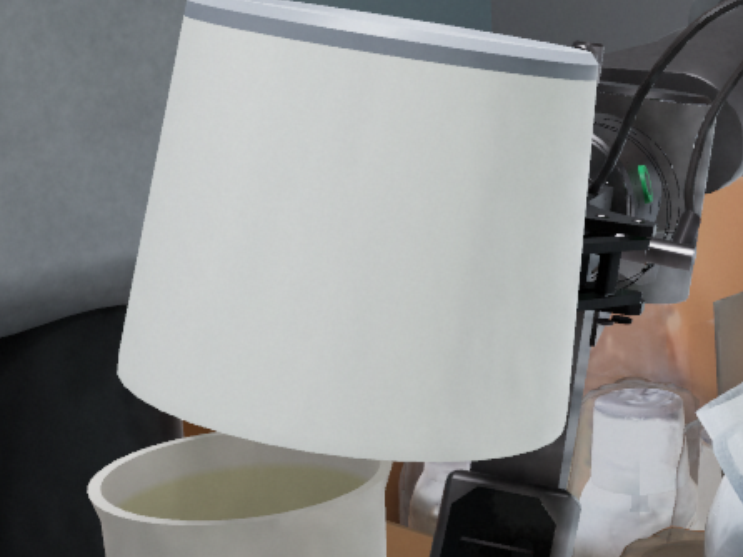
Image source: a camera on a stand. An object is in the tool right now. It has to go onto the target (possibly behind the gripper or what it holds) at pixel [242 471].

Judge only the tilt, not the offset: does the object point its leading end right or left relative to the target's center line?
left
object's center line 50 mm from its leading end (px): (379,147)
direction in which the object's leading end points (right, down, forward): [-0.16, 0.97, 0.18]
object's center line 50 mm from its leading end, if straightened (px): (329,145)
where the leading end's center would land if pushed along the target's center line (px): (350,467)
